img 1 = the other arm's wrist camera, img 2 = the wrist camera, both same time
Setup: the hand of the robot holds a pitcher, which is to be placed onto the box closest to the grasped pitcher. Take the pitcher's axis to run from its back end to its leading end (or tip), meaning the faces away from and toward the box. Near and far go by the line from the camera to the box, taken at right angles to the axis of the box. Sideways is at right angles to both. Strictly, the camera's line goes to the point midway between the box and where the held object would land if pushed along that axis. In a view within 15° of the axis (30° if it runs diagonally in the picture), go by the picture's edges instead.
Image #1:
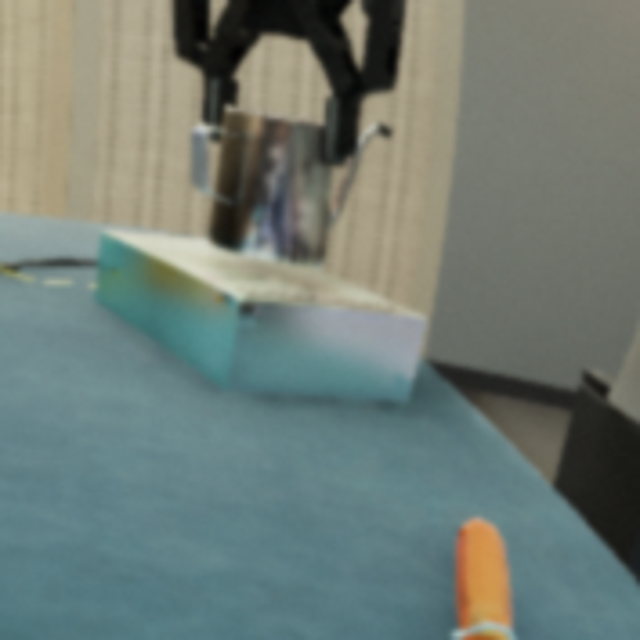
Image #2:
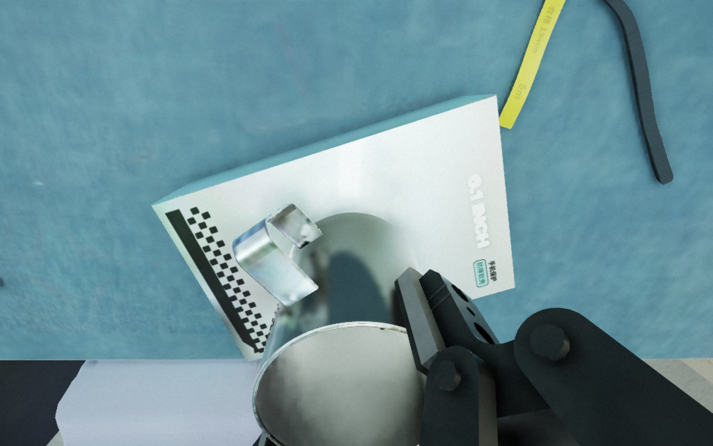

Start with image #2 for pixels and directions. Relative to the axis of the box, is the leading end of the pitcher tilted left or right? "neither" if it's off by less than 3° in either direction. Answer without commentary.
neither
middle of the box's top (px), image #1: (252, 267)
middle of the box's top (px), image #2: (351, 250)
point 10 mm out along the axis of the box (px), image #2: (352, 259)
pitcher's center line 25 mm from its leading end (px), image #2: (353, 297)
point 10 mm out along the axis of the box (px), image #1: (254, 250)
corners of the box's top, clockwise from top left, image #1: (100, 230), (260, 244), (428, 318), (240, 299)
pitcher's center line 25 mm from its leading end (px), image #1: (271, 209)
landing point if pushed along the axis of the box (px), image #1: (263, 269)
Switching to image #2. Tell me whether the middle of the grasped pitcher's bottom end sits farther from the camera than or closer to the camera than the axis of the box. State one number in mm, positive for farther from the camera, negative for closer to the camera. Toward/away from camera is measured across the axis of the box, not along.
+6.8
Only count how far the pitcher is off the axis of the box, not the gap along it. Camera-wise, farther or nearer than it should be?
Farther
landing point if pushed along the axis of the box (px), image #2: (351, 261)
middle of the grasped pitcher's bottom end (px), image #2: (351, 269)
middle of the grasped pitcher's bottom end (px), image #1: (265, 252)
